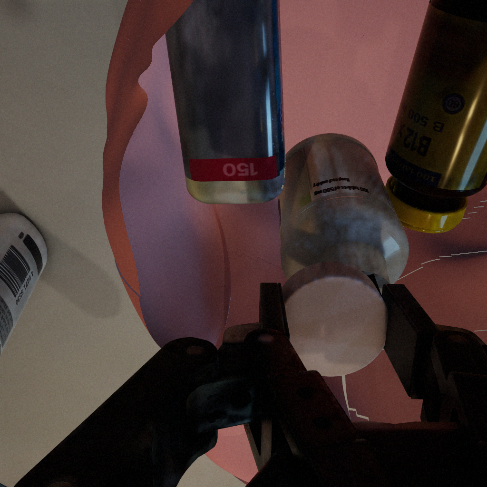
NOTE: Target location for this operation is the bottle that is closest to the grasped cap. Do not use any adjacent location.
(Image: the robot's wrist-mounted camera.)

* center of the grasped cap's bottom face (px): [327, 311]
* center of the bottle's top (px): [353, 299]
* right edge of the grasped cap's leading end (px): [380, 300]
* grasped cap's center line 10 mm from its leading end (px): [331, 324]
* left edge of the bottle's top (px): [315, 306]
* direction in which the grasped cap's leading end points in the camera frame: [0.03, -0.31, 0.95]
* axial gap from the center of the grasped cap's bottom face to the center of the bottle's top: 11.8 mm
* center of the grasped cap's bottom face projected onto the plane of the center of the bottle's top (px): [323, 288]
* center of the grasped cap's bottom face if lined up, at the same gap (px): [359, 322]
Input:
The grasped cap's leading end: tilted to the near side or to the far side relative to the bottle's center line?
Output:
far side
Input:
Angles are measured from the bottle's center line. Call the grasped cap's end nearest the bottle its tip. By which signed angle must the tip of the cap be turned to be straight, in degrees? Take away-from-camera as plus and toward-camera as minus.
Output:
-20.3°
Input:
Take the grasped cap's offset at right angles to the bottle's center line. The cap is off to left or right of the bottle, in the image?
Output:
Left
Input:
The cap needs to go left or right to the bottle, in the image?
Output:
Right
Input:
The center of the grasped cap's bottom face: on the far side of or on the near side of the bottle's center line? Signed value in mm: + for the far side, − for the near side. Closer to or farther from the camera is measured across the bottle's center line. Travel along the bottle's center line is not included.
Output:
-8.9
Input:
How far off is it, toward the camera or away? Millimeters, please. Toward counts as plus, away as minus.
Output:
+8.9 mm
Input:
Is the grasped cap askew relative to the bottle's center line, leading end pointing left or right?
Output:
left
